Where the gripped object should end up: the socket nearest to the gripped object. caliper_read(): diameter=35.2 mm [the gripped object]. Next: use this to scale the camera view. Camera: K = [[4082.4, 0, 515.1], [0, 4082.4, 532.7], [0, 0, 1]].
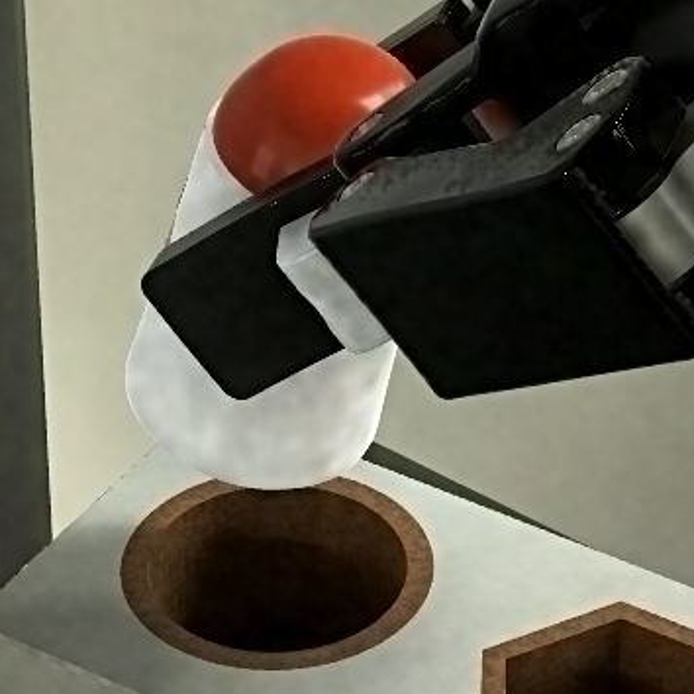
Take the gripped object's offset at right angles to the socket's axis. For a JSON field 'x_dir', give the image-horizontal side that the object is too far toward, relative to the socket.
left
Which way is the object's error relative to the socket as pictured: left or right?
Left
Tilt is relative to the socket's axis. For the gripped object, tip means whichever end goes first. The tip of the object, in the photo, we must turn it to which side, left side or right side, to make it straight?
right
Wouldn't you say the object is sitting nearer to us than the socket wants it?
No
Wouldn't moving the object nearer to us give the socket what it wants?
Yes
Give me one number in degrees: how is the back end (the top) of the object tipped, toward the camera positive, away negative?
+6°
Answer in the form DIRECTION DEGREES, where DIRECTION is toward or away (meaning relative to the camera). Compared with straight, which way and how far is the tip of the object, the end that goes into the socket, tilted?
away 6
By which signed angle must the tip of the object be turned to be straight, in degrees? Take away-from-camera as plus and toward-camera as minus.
-6°
